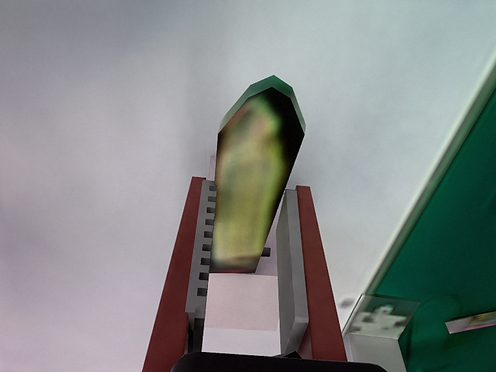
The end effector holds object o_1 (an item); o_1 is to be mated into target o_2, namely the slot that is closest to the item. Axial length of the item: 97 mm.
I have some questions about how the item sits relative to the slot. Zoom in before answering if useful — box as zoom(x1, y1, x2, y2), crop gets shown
zoom(120, 70, 380, 330)
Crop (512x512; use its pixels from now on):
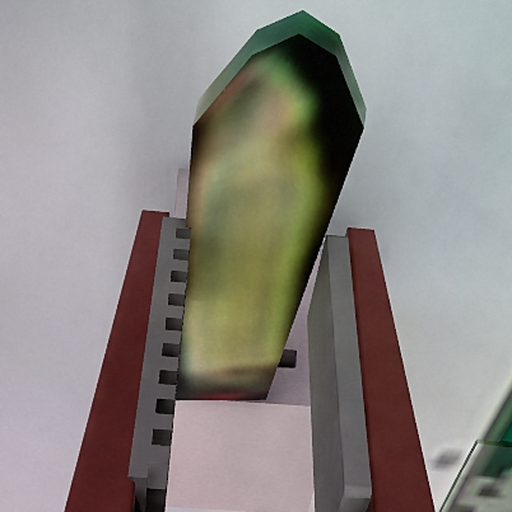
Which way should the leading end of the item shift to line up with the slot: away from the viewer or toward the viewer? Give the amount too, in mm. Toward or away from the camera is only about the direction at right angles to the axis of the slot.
11 mm away
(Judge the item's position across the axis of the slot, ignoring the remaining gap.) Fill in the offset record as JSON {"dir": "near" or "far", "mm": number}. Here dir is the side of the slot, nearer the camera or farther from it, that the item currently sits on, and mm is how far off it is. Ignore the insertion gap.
{"dir": "near", "mm": 11}
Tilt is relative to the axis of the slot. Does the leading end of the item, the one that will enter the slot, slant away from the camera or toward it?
away
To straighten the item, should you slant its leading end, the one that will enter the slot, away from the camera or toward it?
toward
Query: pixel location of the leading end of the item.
(221, 392)
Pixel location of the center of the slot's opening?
(248, 358)
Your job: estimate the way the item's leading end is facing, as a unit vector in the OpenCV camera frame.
[-0.10, 0.55, 0.83]
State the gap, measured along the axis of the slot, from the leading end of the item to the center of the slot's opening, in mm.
1
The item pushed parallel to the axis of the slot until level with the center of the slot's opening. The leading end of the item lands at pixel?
(220, 397)
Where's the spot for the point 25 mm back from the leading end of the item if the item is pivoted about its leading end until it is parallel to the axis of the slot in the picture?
(234, 300)
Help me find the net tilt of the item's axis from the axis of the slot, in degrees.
17
